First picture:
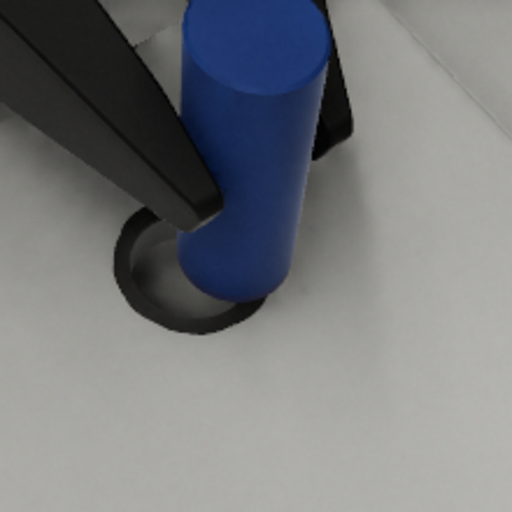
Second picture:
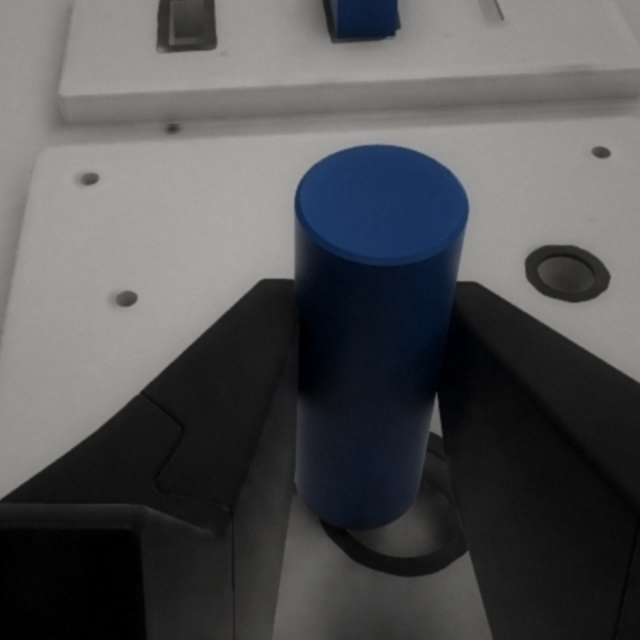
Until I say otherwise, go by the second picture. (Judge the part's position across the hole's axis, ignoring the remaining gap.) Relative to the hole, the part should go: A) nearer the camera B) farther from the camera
A

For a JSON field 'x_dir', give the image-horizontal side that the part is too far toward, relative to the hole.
left

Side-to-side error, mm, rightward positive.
-5.8 mm

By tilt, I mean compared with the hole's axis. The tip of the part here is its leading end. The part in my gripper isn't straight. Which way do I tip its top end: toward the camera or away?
Away from the camera.
